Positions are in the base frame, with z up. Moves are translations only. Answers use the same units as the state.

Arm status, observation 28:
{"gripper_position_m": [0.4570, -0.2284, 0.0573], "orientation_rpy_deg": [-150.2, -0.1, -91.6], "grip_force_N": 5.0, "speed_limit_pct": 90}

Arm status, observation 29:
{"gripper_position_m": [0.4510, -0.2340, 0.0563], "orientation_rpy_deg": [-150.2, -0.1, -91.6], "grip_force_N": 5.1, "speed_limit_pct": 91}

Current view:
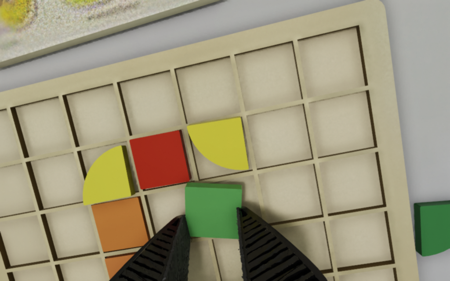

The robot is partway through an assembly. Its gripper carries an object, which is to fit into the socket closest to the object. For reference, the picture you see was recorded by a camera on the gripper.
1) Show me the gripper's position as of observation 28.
[0.4570, -0.2284, 0.0573]
